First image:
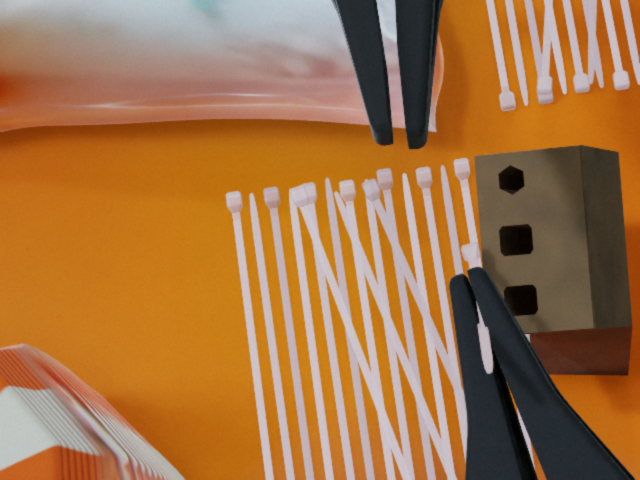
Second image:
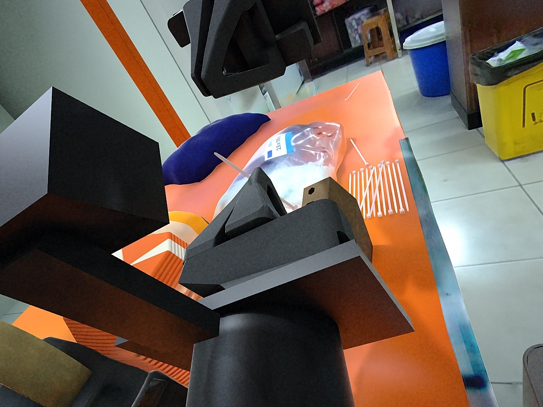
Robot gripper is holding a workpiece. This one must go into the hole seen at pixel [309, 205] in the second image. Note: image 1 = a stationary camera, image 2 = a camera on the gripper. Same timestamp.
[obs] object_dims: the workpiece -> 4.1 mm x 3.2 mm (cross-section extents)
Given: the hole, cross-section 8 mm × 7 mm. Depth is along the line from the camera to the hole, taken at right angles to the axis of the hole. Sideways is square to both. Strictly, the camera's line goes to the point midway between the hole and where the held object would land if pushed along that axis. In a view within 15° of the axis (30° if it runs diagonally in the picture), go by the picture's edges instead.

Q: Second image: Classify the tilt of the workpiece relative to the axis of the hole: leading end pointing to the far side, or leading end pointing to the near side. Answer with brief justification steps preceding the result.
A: If it were straight, the workpiece would be seen about 55° from end-on
It's seen about 30° from end-on
Its tail end leans 55 - 30 = 25° to the near side, so its leading end points to the far side
Answer: far side
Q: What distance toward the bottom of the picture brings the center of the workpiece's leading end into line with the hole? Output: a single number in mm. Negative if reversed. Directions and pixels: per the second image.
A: -7.8
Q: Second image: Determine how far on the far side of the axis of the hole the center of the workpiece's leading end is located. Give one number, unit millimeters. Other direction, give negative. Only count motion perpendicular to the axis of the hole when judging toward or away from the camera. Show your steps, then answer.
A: The second image: leading end at (295, 208), hole at (309, 205)
The first image: leading end at (470, 249), hole at (516, 240)
Let g be the gap along the axis, d the offset away from the second image's camera, and s the offset downward in the second image
s ≈ 7.8 mm
In the second image it looks 7.4 mm out along the axis: 0.8 g + 0.61 d - 0.01 s = 7.4
In the first image it looks 2.7 mm across the axis (down is positive): -0.58 d + 0.81 s = 2.7
Solving: g = 4.6 mm, d = 6.2 mm
Answer: 6.2
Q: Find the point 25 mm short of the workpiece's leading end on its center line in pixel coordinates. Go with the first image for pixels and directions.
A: (474, 275)
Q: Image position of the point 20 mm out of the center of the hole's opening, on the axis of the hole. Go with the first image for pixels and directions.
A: (491, 238)
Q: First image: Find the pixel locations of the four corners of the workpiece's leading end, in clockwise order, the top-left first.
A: (460, 245), (477, 240), (480, 252), (464, 257)
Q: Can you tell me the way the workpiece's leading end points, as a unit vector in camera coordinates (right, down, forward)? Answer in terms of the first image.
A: [0.02, -0.24, 0.97]
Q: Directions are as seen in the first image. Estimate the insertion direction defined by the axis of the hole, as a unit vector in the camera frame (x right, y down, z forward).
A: [0.36, 0.01, 0.93]
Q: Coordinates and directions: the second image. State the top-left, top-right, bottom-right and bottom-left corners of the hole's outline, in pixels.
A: (306, 203), (314, 200), (313, 208), (305, 211)
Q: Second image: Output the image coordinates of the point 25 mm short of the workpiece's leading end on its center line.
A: (281, 198)
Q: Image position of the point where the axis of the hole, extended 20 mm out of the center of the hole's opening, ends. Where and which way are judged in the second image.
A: (292, 192)
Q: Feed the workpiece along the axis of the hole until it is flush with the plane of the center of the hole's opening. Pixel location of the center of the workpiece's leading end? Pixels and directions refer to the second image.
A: (300, 211)
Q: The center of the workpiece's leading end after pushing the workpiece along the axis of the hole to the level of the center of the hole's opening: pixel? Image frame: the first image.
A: (476, 249)
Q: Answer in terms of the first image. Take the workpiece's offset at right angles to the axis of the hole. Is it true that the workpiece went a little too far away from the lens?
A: Yes
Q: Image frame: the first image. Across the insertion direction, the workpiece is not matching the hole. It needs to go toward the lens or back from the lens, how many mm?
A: Toward the lens, 9.6 mm.
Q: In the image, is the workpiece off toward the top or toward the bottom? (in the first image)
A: Bottom
